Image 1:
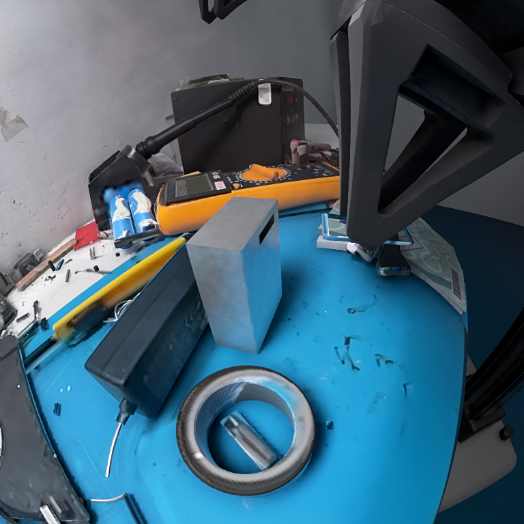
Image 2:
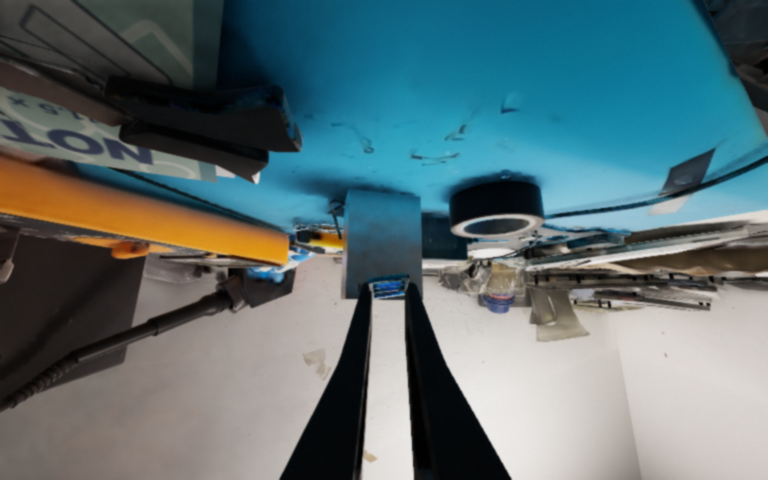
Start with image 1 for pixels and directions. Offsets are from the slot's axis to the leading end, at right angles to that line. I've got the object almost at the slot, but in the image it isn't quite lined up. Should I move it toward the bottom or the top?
bottom
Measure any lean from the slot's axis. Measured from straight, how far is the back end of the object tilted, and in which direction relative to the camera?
12.9°, away from the camera
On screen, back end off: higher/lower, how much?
Lower, 1.5°
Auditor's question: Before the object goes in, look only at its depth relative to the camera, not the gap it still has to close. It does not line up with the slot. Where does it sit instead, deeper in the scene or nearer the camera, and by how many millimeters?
Nearer the camera, 1.9 mm
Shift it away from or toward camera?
Away
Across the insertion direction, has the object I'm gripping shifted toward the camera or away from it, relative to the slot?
It has shifted toward the camera.
